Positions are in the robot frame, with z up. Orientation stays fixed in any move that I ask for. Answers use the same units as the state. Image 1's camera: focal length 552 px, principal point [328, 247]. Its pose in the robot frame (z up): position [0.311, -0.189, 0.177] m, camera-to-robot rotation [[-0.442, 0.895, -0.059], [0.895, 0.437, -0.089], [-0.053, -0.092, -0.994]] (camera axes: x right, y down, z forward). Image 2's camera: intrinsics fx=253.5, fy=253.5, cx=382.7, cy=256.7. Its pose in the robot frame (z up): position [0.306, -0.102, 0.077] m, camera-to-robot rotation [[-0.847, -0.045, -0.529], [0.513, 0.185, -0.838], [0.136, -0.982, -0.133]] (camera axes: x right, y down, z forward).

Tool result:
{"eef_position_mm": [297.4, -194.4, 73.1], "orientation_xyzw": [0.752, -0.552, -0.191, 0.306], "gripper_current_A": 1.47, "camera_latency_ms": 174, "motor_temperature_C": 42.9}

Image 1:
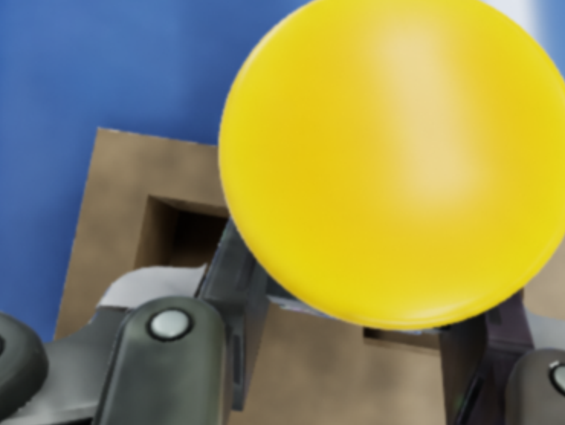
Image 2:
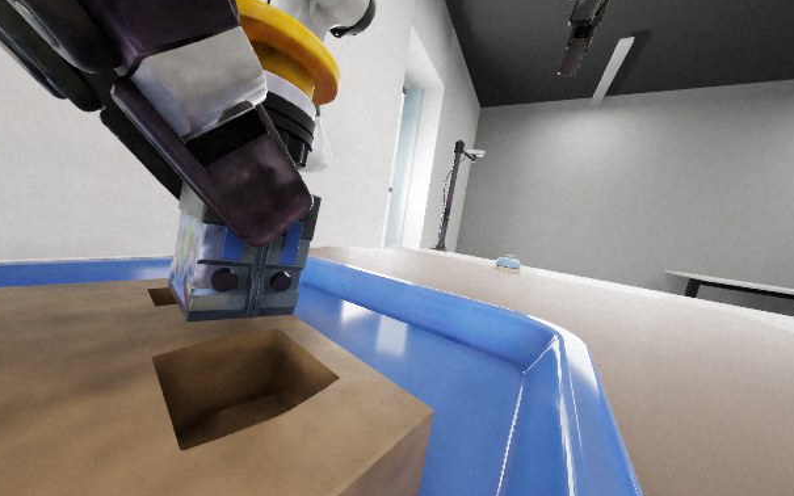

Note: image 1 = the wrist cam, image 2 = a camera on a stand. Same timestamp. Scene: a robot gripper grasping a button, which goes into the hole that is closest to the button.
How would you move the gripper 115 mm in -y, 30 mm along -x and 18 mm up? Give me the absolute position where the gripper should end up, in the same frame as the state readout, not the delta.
[267.4, -309.4, 91.1]

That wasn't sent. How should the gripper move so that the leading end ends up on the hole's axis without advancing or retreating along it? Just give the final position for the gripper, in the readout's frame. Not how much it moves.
[293.3, -172.6, 73.1]
